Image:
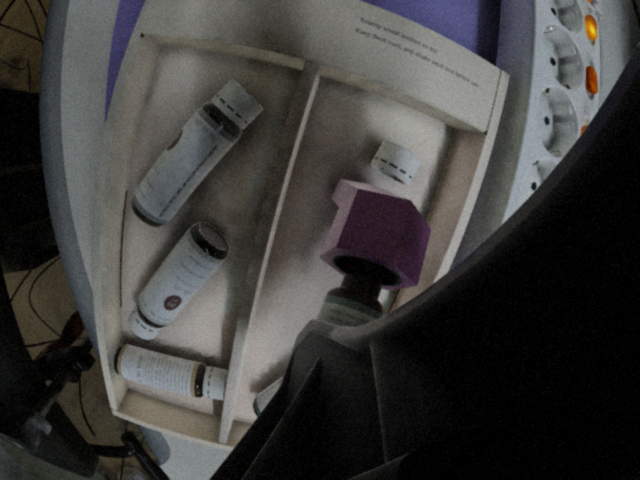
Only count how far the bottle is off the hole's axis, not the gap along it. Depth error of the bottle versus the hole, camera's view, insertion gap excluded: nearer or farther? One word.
farther
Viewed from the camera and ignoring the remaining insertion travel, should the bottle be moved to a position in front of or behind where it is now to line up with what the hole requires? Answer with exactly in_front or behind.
in_front
